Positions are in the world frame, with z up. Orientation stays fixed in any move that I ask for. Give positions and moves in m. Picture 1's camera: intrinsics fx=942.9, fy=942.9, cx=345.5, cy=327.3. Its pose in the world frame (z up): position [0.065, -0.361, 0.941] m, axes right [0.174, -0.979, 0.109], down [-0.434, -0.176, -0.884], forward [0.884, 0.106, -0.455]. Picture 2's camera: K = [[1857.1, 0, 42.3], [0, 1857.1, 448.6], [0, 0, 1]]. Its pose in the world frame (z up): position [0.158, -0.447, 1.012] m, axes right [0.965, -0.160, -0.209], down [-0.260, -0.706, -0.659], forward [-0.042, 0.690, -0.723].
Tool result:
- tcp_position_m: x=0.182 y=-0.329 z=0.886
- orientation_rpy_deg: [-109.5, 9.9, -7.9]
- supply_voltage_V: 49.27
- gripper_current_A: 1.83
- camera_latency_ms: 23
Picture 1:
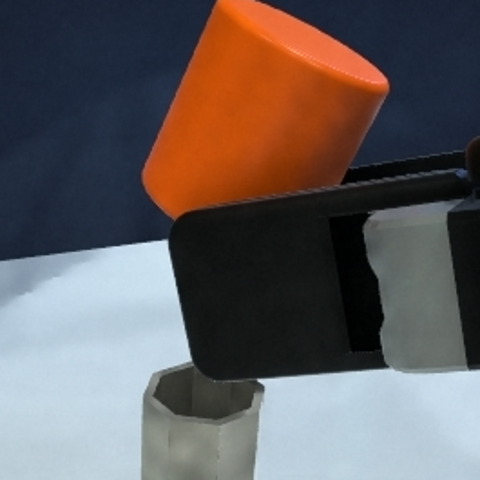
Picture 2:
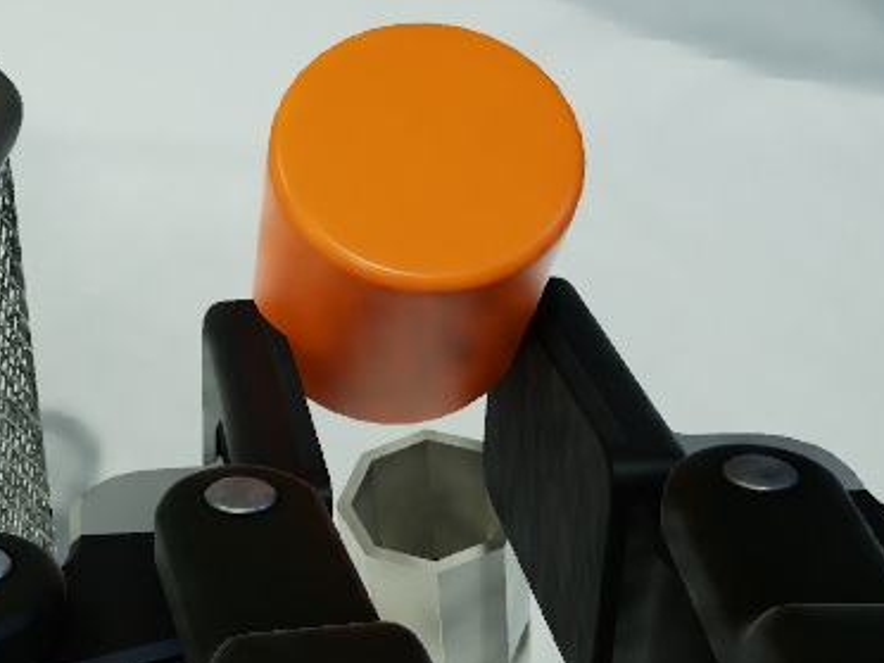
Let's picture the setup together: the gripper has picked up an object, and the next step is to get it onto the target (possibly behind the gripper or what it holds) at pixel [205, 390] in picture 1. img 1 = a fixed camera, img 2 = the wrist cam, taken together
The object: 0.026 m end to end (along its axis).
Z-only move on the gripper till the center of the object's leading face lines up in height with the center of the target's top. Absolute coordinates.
x=0.182 y=-0.329 z=0.855
